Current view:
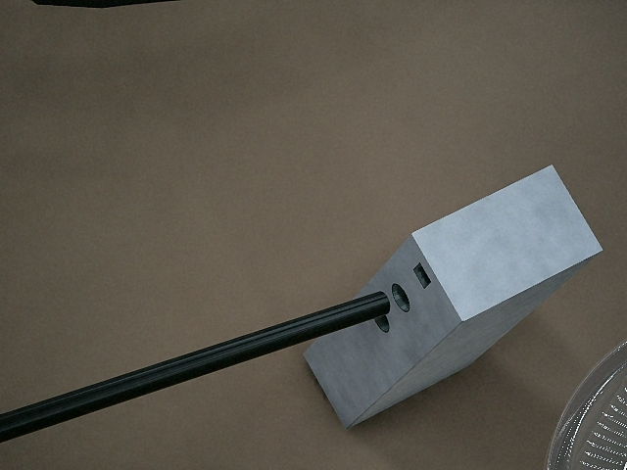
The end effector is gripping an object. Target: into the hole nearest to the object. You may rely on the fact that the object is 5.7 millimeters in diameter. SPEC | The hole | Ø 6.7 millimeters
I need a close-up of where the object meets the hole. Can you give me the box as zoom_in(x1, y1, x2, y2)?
zoom_in(260, 230, 420, 390)
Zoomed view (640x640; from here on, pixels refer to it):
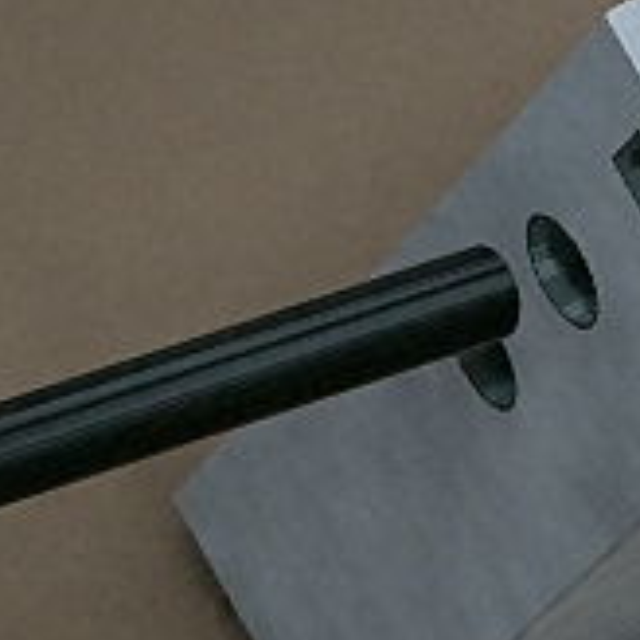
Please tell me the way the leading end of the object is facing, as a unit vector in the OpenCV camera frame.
[0.80, -0.24, 0.55]
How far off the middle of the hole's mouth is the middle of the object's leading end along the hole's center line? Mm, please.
3.5 mm
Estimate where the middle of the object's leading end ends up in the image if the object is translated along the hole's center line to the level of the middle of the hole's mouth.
[537, 267]
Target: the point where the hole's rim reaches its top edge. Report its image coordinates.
[536, 219]
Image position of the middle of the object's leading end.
[490, 291]
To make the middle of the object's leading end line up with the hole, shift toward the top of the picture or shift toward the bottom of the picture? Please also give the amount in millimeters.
Down, 0.8 mm
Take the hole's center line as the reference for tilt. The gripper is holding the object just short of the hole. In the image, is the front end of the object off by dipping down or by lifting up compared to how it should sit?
down
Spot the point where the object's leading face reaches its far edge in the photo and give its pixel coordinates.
[464, 303]
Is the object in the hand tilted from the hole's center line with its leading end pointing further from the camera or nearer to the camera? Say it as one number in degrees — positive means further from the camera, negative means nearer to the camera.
12
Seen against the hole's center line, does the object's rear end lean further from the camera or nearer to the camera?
Nearer
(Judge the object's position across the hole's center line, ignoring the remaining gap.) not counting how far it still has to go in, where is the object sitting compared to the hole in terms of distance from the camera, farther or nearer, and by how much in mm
farther, 3.0 mm
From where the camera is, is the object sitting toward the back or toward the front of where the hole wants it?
back
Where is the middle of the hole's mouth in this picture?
[562, 271]
